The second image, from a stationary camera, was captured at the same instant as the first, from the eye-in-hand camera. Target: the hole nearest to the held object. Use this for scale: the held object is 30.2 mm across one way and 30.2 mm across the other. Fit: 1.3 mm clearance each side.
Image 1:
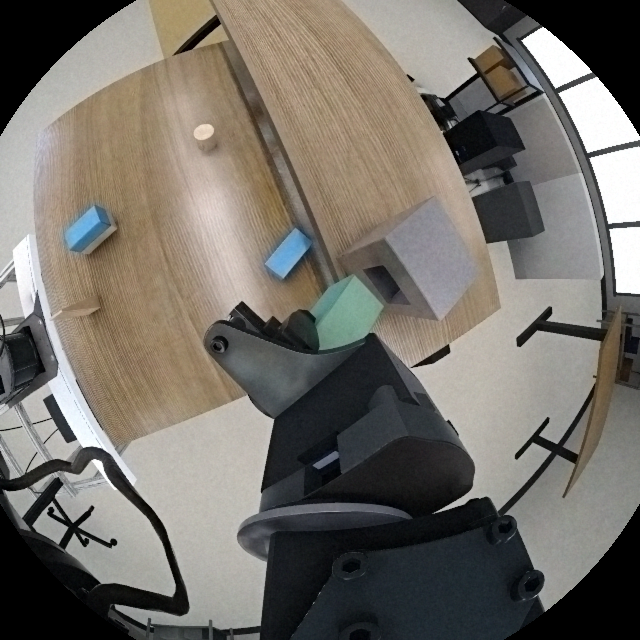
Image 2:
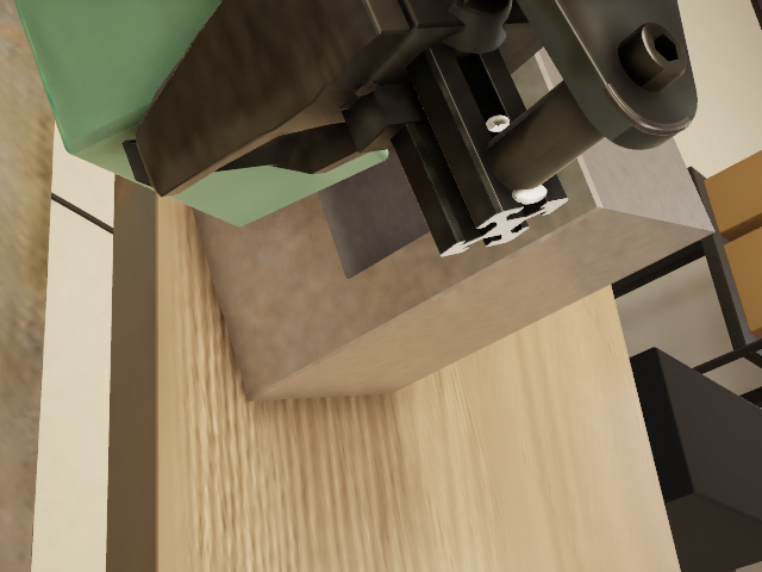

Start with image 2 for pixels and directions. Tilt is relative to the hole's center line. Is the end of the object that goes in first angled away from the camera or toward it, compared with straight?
away
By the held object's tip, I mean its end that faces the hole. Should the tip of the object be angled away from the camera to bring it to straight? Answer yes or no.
no
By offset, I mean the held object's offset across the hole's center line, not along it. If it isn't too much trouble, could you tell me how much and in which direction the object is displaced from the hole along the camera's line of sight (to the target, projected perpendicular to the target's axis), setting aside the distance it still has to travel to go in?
8 mm away from the camera
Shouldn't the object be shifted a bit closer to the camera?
Yes
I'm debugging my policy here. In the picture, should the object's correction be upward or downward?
Downward
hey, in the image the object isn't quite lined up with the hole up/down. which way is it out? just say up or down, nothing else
up
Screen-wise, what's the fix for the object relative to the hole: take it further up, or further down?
Take it further down on the screen.
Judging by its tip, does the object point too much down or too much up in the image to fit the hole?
down
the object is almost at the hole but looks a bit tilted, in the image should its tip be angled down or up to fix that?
its tip should be angled up.
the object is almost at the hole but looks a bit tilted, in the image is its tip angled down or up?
its tip is angled down.
